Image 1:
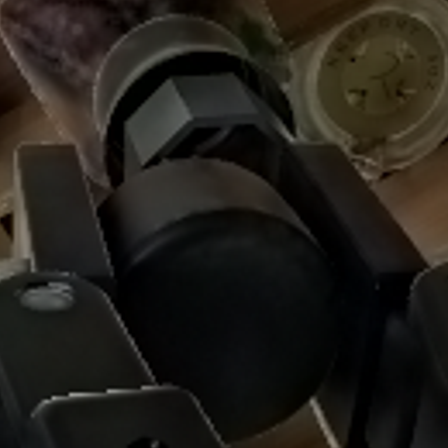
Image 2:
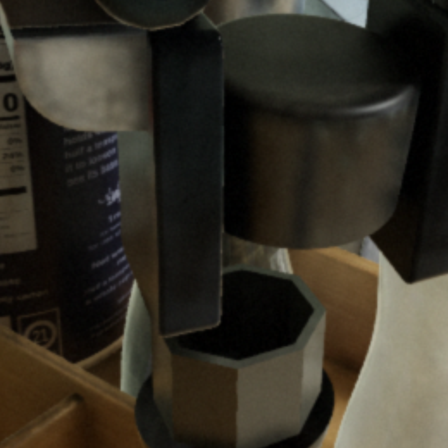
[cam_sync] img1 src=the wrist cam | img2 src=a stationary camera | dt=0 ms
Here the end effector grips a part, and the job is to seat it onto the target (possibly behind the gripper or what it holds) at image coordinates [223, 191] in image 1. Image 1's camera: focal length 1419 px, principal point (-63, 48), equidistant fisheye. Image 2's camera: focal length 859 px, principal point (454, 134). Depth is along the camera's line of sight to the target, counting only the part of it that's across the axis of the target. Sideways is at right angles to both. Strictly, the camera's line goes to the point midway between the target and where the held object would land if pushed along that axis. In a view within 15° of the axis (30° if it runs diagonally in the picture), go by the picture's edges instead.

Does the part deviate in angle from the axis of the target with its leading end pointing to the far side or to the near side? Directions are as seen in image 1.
far side
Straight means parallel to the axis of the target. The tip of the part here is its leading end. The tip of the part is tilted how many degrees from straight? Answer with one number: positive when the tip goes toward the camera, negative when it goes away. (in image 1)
-5°
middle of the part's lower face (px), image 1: (189, 268)
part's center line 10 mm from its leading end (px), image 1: (206, 304)
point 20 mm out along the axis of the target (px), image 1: (261, 266)
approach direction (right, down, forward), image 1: [-0.04, -0.33, 0.94]
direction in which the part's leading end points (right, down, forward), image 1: [-0.03, -0.24, 0.97]
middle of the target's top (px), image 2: (240, 311)
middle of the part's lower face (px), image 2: (295, 185)
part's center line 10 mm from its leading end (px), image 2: (302, 117)
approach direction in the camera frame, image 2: [-0.12, 0.90, 0.42]
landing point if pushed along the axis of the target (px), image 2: (290, 291)
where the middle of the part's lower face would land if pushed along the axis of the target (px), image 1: (163, 205)
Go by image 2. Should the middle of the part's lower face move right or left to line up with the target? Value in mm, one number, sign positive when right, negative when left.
-6.5
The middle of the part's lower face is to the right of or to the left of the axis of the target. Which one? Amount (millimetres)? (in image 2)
6.5 mm right
